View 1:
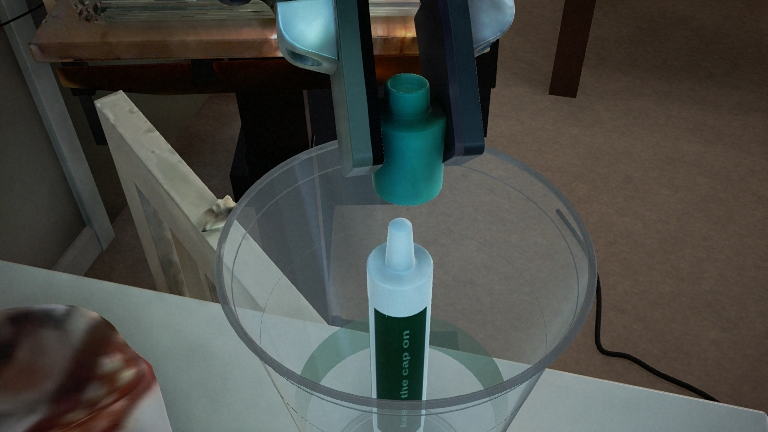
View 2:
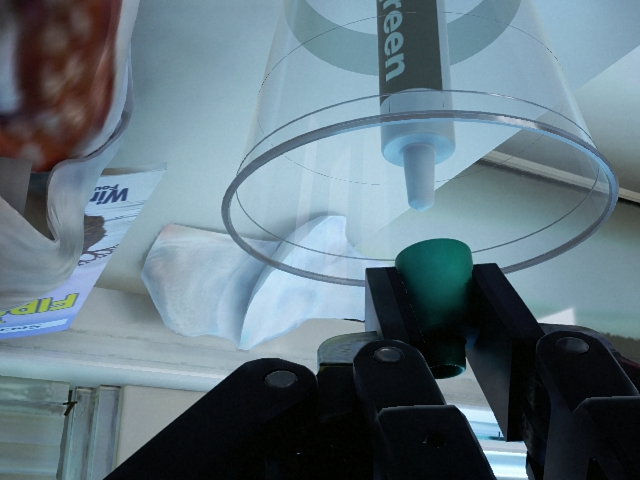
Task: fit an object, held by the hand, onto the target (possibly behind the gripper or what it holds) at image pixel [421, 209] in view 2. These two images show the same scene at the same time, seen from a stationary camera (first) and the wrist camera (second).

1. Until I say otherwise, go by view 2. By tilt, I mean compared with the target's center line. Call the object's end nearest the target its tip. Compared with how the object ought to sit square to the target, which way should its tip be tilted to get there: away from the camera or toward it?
Toward it
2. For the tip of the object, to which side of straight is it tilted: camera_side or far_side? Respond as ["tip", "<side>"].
["tip", "far_side"]
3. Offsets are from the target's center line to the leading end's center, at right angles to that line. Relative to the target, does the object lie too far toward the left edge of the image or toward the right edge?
It lies too far toward the right edge.
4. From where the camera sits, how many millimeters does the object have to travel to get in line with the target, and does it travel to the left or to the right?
1.6 mm, to the left
